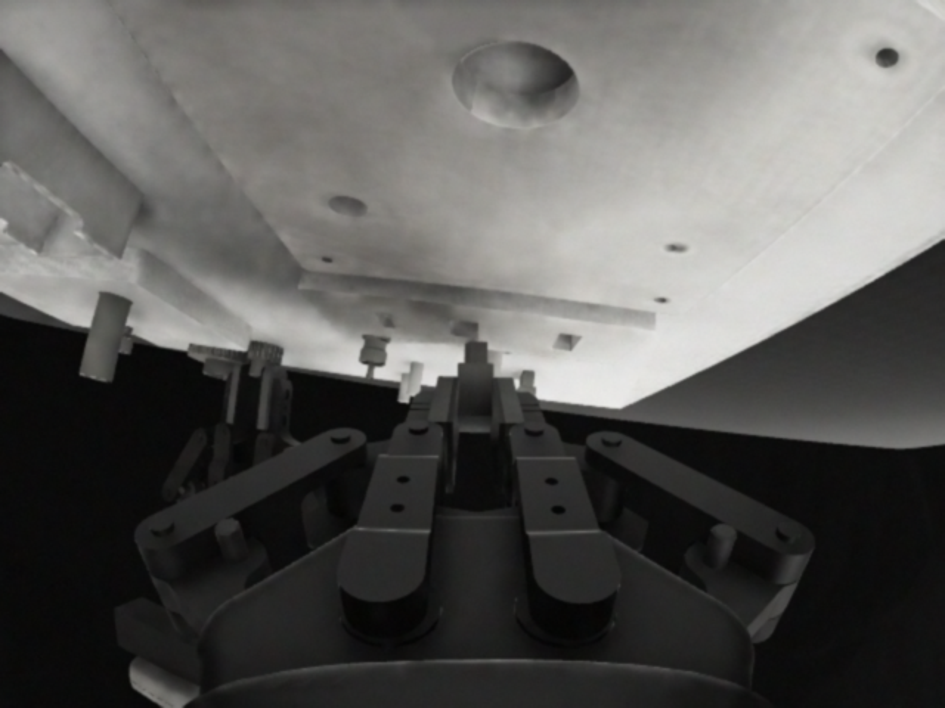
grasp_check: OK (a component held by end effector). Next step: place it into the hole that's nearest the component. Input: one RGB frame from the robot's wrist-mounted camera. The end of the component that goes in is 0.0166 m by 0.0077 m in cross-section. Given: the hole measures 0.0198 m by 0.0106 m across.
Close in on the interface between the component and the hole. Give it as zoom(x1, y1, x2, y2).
zoom(380, 280, 550, 450)
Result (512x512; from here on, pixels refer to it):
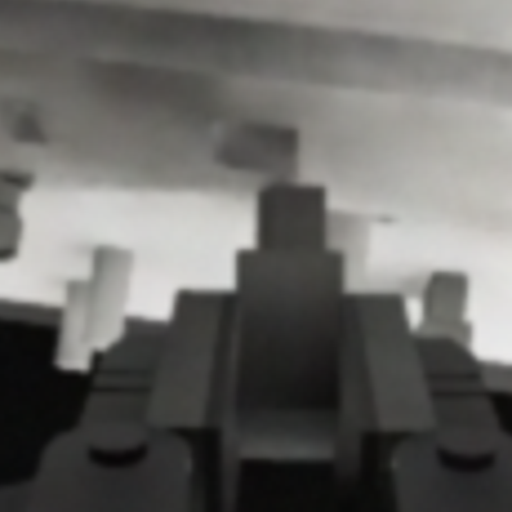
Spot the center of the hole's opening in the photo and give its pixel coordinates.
[252, 149]
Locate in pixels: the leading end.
[290, 214]
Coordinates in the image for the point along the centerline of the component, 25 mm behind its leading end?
[287, 421]
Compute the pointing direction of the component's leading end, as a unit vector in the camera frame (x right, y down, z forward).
[0.02, -0.92, 0.40]
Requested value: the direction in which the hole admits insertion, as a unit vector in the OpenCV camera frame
[0.13, -0.96, 0.23]
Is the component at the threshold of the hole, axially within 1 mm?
no
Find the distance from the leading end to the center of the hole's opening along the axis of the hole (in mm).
7 mm
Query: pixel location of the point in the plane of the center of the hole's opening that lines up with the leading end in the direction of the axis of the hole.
[298, 155]
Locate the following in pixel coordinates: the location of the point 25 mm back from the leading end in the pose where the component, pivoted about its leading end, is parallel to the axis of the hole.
[262, 426]
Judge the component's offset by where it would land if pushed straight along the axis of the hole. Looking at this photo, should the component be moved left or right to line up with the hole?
It should be moved left.
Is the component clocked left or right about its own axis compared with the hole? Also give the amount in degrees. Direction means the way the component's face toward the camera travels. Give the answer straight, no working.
left, 0.1°
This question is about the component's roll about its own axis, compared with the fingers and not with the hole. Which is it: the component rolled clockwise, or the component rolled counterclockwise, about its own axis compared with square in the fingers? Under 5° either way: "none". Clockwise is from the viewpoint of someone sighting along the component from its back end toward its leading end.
none
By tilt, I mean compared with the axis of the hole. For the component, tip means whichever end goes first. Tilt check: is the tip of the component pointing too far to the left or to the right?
left
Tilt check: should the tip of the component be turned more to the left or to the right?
right
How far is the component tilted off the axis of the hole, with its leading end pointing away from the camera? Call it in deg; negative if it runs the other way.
10.3
